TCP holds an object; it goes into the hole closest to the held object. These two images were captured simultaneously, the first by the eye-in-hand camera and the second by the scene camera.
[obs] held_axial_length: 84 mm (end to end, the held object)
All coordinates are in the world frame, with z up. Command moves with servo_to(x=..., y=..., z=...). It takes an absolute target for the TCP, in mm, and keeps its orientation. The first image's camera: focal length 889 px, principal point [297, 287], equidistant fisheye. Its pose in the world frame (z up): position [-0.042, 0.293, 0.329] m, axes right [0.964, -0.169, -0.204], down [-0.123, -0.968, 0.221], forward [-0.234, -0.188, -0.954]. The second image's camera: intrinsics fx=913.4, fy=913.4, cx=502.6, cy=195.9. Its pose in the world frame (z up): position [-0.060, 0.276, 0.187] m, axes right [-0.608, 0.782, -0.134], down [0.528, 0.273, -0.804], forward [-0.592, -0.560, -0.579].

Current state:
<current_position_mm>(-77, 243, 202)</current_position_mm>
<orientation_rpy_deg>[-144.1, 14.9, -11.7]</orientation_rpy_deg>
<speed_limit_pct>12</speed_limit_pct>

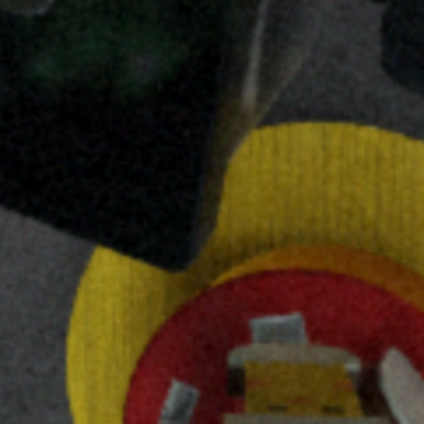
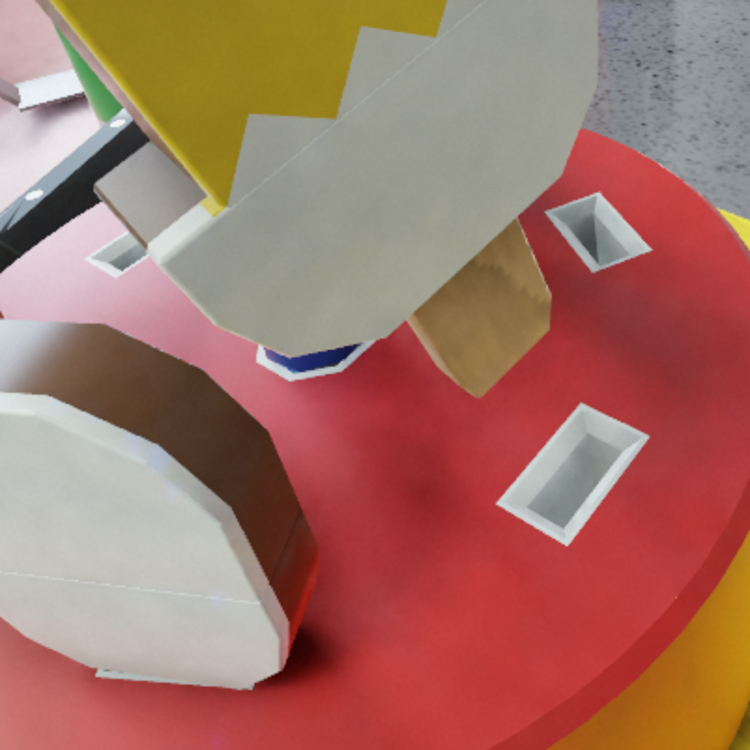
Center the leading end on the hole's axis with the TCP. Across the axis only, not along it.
servo_to(x=-85, y=241, z=202)

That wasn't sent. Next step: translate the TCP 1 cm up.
servo_to(x=-77, y=243, z=212)

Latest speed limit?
12%
